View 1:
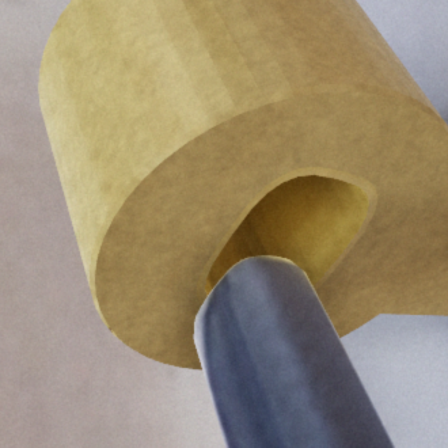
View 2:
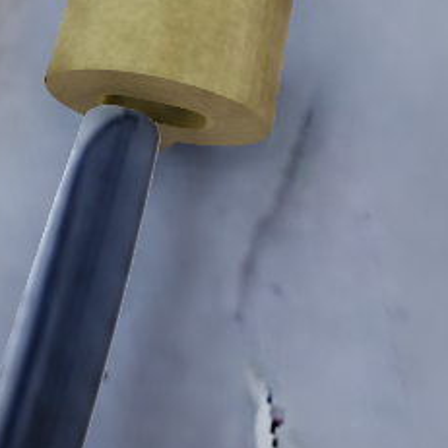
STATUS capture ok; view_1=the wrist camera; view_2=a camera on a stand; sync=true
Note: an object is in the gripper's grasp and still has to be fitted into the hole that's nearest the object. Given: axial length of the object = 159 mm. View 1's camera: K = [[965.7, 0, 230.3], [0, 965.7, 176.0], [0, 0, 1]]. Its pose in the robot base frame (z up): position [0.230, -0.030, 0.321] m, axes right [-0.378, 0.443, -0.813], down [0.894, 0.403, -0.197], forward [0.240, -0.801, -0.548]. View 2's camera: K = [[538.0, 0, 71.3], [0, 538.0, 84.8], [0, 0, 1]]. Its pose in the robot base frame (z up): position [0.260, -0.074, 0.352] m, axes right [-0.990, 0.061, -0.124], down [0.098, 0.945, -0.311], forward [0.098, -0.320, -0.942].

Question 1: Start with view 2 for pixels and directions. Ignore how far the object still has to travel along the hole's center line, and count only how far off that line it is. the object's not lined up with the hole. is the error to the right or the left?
to the left
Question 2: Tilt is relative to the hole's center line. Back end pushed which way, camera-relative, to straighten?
Toward the camera.
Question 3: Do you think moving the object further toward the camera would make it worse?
Yes
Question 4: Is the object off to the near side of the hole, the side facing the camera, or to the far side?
near
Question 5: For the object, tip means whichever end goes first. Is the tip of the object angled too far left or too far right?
Too far right
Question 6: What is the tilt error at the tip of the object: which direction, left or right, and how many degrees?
Right, 3°
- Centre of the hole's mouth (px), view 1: (286, 247)
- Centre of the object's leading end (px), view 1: (238, 280)
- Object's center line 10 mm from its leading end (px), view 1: (274, 370)
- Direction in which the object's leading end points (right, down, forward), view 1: [-0.31, -0.71, 0.64]
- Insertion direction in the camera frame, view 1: [-0.30, -0.66, 0.69]
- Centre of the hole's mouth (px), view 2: (152, 112)
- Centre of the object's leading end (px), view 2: (127, 109)
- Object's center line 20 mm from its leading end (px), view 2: (91, 234)
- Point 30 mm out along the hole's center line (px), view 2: (110, 301)
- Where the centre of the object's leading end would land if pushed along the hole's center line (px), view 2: (129, 101)
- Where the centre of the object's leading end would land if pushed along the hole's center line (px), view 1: (233, 268)
